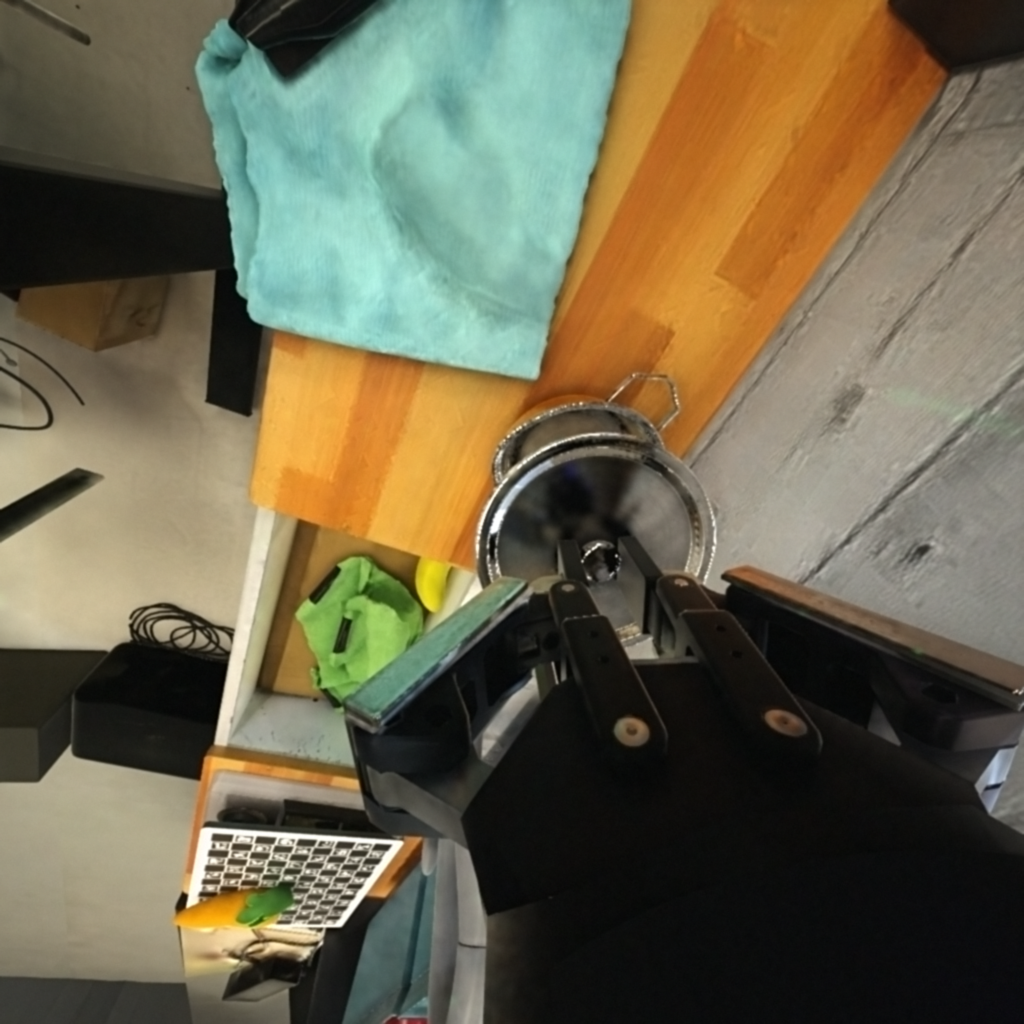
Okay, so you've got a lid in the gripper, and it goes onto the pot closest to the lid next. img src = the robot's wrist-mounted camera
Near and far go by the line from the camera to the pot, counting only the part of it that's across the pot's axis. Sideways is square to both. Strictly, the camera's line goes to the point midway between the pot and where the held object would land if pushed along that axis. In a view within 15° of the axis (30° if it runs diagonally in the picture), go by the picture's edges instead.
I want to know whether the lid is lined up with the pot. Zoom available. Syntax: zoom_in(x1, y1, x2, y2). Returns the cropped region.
zoom_in(360, 250, 790, 680)
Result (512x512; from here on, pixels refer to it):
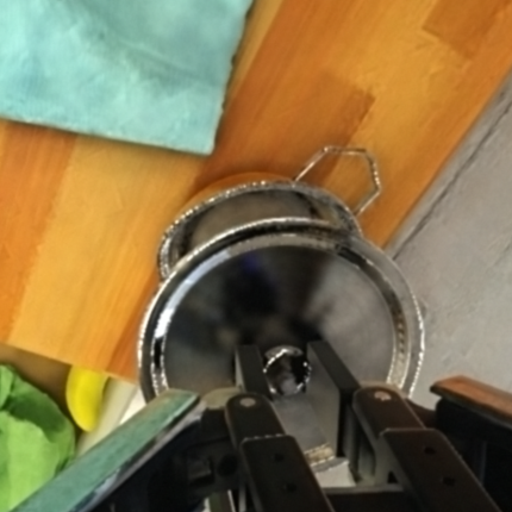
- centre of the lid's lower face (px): x=277, y=357
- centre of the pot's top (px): x=261, y=278
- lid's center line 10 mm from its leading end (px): x=283, y=370
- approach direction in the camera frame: [-0.05, -0.53, 0.84]
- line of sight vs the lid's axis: 27°
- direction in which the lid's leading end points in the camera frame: [-0.01, -0.32, 0.95]
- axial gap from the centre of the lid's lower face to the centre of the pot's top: 73.0 mm

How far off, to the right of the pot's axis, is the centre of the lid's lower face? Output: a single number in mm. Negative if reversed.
-5.0

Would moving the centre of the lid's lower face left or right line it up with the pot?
right

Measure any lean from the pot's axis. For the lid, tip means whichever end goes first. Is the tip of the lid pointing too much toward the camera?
No

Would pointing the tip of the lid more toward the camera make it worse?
No

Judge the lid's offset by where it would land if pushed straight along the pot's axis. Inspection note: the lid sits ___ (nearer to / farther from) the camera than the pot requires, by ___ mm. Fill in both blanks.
Nearer to, 10.9 mm

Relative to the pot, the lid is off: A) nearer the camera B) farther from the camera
A
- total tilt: 14°
